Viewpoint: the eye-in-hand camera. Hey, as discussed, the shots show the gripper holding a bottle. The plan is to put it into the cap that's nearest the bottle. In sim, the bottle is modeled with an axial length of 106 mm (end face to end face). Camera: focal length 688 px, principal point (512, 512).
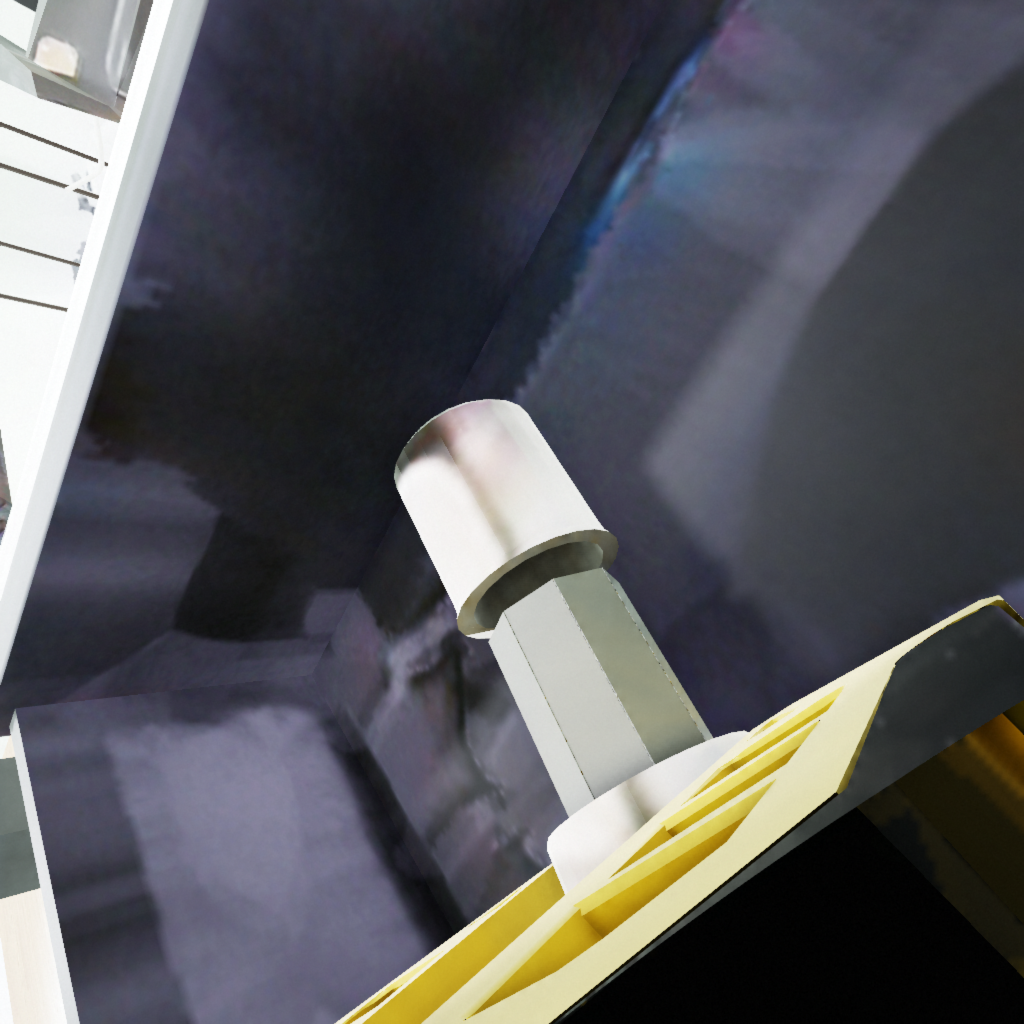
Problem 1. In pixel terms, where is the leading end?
(554, 611)
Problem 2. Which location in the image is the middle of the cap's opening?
(540, 586)
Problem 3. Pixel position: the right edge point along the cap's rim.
(603, 550)
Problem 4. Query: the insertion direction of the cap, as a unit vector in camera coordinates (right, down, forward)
[-0.44, -0.75, 0.48]
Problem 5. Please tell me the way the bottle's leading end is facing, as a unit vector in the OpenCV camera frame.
[-0.41, -0.74, 0.53]
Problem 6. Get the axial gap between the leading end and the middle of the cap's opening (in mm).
5.5 mm
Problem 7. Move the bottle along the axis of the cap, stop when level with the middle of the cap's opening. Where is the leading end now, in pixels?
(533, 574)
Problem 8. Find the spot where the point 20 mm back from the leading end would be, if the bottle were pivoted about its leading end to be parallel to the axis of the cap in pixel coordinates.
(643, 766)
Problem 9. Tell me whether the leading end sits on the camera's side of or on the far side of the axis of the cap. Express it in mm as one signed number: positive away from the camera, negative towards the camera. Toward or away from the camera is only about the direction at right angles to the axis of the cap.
-4.5
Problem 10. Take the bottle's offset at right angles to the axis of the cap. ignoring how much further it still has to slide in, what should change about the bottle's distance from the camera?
make it farther
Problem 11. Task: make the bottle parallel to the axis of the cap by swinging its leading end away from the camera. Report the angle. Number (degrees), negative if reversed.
-3.1
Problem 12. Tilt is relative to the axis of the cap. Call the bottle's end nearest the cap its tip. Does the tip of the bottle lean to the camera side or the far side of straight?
It leans to the far side, by 3.1°.
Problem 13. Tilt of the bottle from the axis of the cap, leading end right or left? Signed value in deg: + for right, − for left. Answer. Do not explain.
+1.5
